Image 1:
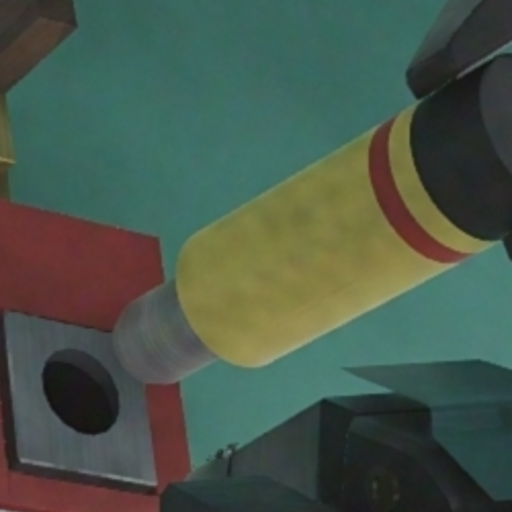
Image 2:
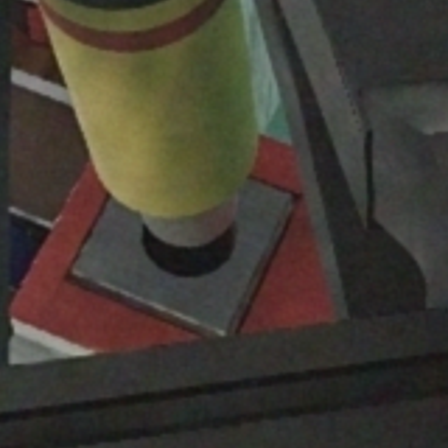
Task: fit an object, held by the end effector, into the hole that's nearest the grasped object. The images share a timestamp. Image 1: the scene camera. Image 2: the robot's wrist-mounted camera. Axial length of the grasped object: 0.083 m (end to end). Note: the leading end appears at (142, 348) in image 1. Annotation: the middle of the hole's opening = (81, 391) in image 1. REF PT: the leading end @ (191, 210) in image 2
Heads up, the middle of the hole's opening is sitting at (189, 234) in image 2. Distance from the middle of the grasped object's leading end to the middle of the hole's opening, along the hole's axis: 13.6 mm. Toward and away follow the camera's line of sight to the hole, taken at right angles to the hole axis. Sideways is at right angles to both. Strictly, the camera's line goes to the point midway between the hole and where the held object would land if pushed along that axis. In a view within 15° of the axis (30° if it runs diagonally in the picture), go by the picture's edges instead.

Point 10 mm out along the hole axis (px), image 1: (118, 364)
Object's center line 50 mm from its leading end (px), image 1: (366, 223)
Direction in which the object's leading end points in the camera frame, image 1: [-0.65, 0.37, 0.66]
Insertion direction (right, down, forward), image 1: [-0.61, 0.44, 0.67]
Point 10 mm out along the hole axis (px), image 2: (187, 205)
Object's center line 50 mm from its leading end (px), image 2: (147, 25)
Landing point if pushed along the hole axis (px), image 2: (192, 250)
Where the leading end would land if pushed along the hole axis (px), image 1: (91, 384)

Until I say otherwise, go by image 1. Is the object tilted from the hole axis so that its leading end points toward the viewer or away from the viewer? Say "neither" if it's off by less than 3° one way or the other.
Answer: neither

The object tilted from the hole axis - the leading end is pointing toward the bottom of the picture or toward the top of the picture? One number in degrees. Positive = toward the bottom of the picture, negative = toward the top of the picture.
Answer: -5

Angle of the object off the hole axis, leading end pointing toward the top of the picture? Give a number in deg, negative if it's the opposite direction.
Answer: 5

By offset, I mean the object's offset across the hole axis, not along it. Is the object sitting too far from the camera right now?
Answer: Yes

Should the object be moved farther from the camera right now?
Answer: No

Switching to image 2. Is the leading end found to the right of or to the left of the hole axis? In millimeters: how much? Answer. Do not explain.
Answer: Right, 0.5 mm

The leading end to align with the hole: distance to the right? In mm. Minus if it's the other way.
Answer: -0.5
